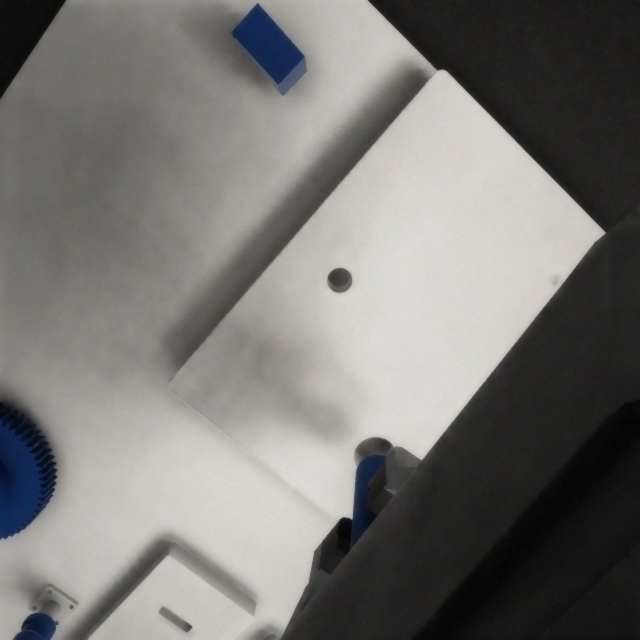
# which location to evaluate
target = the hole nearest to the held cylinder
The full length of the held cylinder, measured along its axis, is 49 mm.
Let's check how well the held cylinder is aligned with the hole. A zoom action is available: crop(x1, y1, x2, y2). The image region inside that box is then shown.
crop(310, 390, 440, 520)
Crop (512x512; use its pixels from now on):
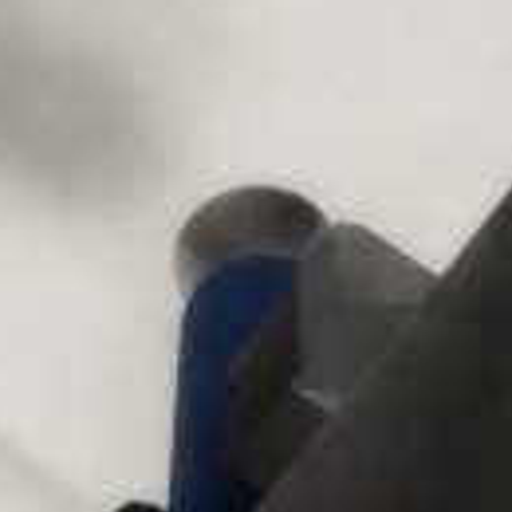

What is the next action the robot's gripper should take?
Swing the held cylinder's rear end 4° right and 4° to the far side, pivoting on its leading end. Shift the held cylinder 4 mm to the far side. Then push it straight in.
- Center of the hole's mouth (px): [256, 263]
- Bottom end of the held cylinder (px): [267, 334]
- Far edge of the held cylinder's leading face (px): [280, 413]
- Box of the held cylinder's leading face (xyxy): [180, 253, 354, 413]
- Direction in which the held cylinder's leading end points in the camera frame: [0.11, -0.18, 0.98]
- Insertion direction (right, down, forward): [0.02, -0.24, 0.97]
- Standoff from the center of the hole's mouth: 19 mm
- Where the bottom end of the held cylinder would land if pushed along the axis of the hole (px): [248, 232]
